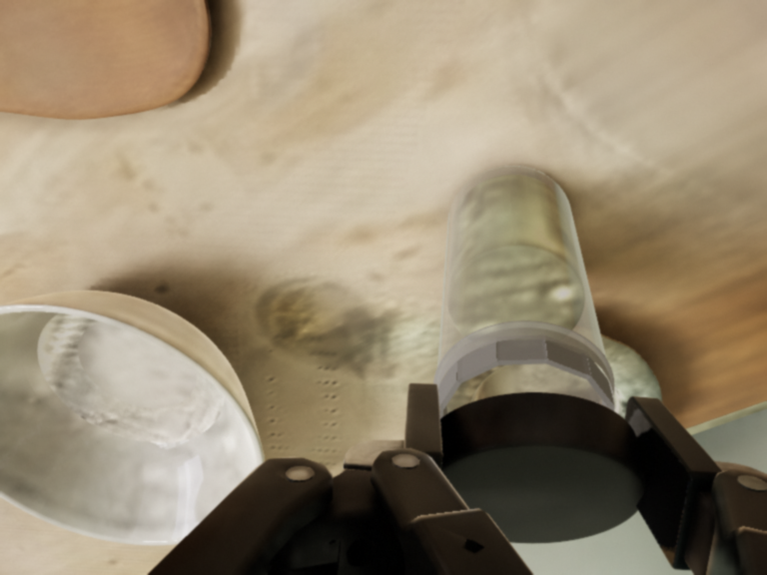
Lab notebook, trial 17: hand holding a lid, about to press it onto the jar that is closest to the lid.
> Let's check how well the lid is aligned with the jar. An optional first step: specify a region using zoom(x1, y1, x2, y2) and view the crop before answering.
zoom(300, 245, 630, 575)
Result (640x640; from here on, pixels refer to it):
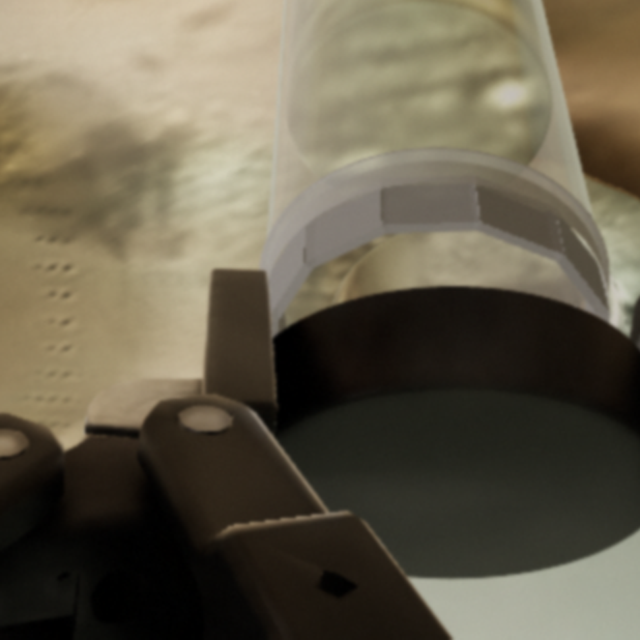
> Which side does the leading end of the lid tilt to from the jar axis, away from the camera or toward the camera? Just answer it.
toward
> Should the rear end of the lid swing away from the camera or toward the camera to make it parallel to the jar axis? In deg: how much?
toward, 11°
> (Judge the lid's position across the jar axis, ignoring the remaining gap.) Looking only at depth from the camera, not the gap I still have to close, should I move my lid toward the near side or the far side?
Toward the near side.
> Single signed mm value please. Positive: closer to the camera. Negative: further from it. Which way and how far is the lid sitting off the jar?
-0.7
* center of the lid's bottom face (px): (441, 399)
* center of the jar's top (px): (436, 349)
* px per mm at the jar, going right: 7.8
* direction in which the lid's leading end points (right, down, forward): [0.07, -0.73, 0.68]
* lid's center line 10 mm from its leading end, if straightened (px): (448, 465)
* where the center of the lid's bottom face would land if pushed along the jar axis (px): (437, 353)
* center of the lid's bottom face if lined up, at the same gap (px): (440, 396)
